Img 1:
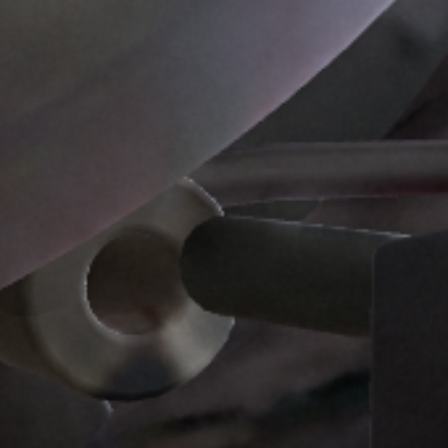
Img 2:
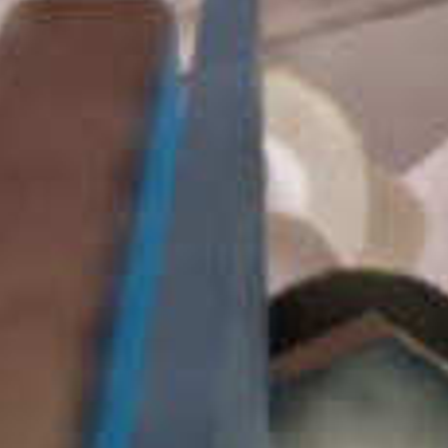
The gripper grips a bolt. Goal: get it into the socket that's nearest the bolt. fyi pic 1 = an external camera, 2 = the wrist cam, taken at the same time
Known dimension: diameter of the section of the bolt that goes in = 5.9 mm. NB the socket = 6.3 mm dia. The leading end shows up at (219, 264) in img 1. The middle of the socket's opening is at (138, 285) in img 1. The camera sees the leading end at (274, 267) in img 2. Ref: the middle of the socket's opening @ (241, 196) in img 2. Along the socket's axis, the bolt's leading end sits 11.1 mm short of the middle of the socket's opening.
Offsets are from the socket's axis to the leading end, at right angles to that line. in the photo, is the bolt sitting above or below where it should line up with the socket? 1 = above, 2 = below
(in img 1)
1
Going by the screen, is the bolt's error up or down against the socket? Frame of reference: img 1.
The error is up on the screen.
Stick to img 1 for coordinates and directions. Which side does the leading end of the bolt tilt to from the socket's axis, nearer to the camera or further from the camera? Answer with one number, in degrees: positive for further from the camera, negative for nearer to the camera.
2
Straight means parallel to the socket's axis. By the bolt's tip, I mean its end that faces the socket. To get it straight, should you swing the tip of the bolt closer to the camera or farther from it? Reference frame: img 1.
closer
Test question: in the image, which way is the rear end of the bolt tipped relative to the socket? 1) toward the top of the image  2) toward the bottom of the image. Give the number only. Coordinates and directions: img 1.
1
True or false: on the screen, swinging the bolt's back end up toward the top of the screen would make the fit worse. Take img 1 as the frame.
True
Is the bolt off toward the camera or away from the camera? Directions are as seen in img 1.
toward the camera
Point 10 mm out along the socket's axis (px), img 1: (217, 310)
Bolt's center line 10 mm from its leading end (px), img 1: (304, 276)
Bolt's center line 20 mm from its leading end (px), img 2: (317, 346)
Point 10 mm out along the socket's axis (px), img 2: (251, 210)
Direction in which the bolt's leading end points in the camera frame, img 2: [-0.08, -0.21, 0.97]
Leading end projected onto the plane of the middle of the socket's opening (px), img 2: (261, 248)
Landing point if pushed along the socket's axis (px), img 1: (130, 237)
